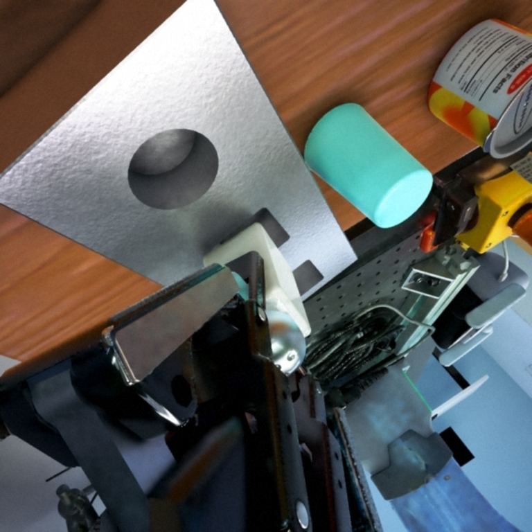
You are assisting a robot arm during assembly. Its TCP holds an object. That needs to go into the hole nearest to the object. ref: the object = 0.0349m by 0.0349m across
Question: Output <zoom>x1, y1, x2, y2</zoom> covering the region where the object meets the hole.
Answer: <zoom>140, 150, 390, 400</zoom>
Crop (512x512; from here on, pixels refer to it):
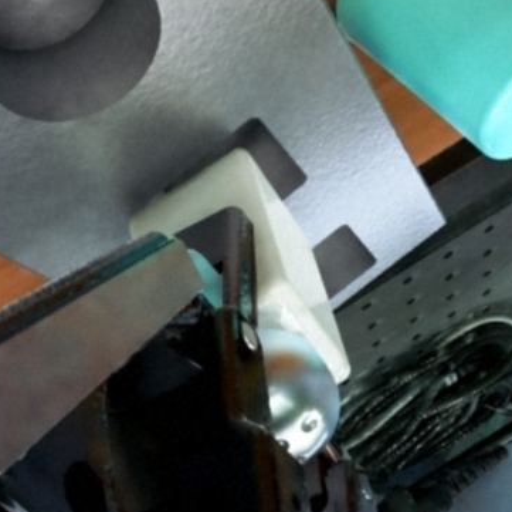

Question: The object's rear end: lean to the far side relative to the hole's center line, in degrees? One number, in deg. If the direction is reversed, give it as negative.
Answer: -28

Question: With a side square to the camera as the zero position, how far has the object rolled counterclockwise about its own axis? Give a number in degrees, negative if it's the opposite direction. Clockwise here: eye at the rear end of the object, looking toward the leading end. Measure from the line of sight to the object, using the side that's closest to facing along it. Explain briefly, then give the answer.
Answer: Across its leading end, its midline runs from x=165, y=267 to x=278, y=195
Square to the camera, that would run from x=155, y=249 to x=286, y=213
So it's rolled about 19° counterclockwise
=> 19

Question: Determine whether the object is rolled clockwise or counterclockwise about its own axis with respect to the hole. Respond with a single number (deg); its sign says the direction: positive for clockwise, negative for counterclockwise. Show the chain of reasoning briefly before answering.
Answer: Across its leading end, its midline runs from x=165, y=267 to x=278, y=195
Matched to the hole, that would run from x=168, y=271 to x=275, y=191
So it's rolled about 4° clockwise
=> 4

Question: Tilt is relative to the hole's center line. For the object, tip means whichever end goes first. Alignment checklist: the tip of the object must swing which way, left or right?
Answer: left

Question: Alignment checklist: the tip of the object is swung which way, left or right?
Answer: right

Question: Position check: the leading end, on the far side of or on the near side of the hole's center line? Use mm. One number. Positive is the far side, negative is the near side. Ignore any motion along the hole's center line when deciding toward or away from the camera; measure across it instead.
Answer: -2.9
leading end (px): x=221, y=231
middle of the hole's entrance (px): x=230, y=192
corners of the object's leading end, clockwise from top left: x=125, y=219, x=242, y=142, x=311, y=243, x=202, y=312
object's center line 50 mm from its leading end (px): x=252, y=345
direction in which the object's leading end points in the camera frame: [-0.17, -0.46, 0.87]
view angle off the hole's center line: 53°
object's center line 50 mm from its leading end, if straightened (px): x=321, y=387
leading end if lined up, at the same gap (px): x=249, y=220
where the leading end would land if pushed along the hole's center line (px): x=203, y=203
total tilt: 29°
